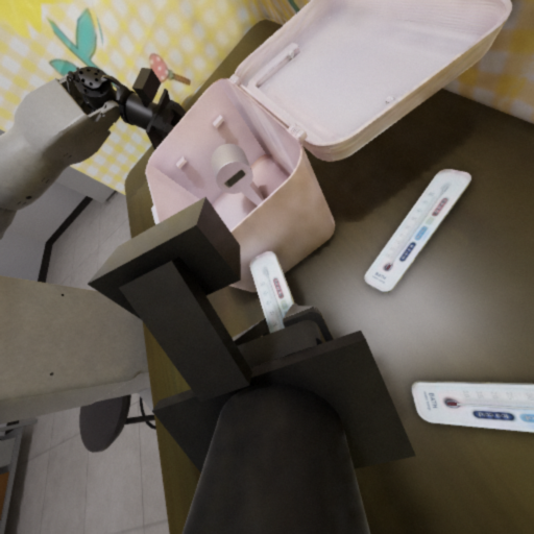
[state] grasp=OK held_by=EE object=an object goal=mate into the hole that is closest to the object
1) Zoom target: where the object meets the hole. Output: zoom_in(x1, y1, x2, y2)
zoom_in(150, 100, 370, 320)
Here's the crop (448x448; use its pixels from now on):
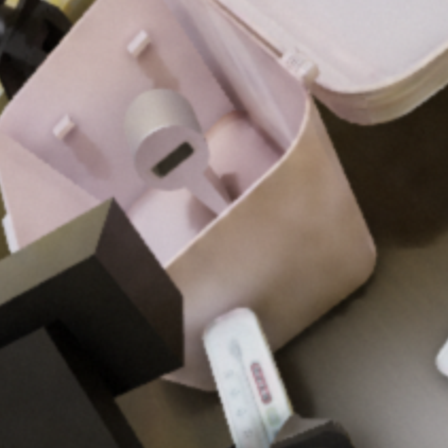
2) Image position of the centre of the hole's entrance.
(172, 160)
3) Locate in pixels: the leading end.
(226, 317)
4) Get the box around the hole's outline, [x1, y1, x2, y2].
[149, 140, 196, 179]
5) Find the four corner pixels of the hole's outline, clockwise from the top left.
(149, 169), (186, 140), (196, 151), (160, 179)
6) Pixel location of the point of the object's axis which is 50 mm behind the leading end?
(256, 405)
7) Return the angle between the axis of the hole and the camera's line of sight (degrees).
39 degrees
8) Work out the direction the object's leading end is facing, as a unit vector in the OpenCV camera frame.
[-0.29, -0.85, 0.43]
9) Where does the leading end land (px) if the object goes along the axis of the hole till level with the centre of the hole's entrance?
(174, 163)
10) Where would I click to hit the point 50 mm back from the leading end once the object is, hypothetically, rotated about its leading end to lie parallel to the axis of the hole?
(256, 404)
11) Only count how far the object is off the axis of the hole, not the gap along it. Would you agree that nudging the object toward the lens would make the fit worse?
No
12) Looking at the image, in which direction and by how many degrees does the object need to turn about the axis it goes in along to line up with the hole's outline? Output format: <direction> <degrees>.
counterclockwise 10
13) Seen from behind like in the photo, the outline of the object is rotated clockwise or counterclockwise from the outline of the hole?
clockwise
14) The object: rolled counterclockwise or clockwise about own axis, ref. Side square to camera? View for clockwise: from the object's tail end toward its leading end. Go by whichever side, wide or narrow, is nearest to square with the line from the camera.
Counterclockwise
